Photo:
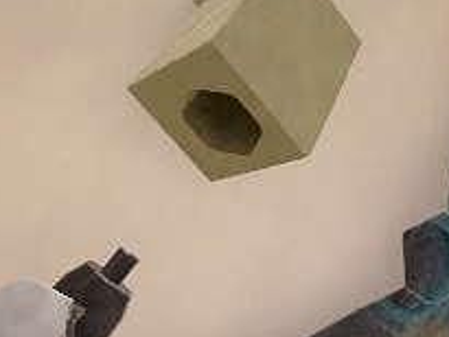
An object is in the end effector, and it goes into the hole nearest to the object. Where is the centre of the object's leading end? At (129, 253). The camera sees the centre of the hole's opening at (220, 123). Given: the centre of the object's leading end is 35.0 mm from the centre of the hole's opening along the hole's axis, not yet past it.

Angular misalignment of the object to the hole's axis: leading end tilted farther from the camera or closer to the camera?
closer
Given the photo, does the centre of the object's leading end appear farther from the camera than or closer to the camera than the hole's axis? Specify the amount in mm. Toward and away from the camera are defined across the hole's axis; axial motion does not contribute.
10.6 mm farther
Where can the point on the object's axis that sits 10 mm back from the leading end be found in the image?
(101, 288)
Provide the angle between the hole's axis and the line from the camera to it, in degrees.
52.3
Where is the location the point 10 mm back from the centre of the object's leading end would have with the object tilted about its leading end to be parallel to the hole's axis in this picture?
(103, 288)
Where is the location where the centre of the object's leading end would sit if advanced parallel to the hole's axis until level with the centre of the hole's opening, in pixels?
(206, 145)
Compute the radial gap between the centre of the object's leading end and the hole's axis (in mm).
10.6
